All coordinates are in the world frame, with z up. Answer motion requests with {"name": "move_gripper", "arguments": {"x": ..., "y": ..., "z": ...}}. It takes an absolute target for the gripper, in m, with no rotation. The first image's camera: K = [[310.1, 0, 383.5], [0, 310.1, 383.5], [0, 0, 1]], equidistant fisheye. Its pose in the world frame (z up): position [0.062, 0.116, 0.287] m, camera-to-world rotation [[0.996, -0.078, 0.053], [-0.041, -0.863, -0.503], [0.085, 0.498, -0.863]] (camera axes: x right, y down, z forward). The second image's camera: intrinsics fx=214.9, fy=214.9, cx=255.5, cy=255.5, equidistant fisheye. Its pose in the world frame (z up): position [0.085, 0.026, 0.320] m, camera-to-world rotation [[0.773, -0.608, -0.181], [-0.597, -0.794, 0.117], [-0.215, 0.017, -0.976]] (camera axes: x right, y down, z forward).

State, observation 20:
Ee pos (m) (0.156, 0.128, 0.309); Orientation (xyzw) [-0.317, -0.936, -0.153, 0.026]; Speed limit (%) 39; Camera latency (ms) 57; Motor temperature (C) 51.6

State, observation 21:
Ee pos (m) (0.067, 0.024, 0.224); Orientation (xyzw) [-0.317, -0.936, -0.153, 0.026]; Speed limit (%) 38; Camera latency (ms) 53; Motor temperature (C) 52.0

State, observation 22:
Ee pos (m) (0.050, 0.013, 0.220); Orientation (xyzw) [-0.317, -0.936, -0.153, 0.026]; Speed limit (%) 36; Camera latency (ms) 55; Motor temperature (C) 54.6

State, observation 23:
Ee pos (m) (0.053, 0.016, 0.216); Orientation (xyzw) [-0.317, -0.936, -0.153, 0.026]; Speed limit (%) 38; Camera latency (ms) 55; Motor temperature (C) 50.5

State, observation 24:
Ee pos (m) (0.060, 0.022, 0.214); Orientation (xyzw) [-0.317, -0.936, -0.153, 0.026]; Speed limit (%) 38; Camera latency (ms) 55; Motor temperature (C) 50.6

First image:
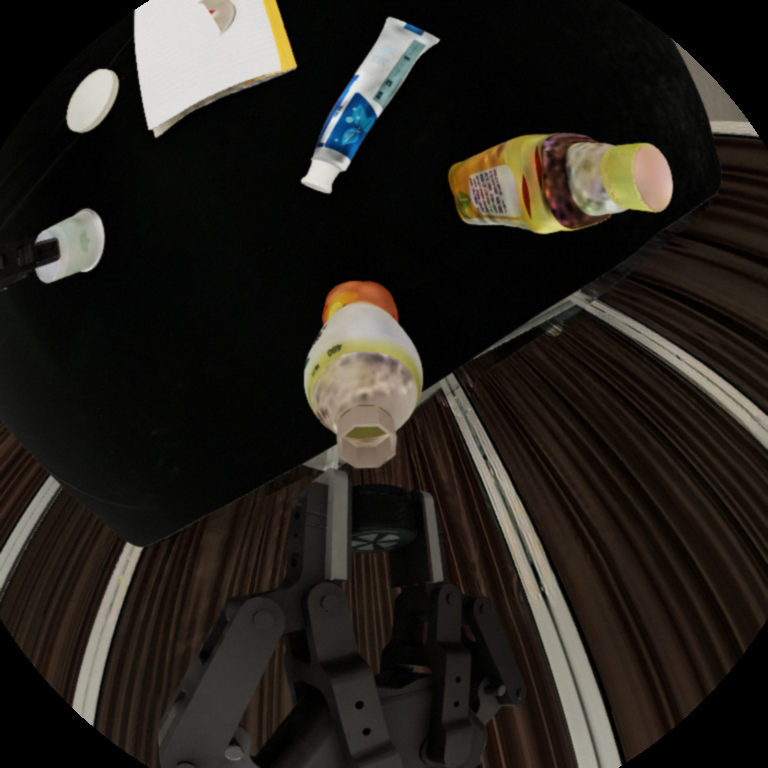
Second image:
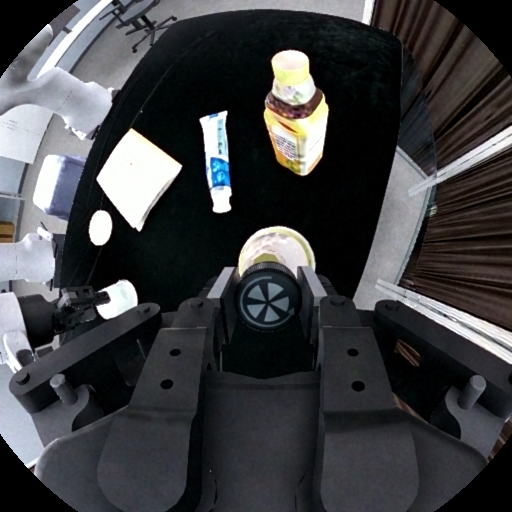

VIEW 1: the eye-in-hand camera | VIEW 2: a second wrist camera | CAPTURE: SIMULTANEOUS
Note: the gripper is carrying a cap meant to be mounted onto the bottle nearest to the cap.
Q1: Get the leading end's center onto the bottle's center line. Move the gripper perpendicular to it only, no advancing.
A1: {"name": "move_gripper", "arguments": {"x": 0.061, "y": 0.032, "z": 0.214}}
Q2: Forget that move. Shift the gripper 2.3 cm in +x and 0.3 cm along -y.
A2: {"name": "move_gripper", "arguments": {"x": 0.083, "y": 0.019, "z": 0.214}}
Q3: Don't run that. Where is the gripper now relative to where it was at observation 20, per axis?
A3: (-0.096, -0.106, -0.095)
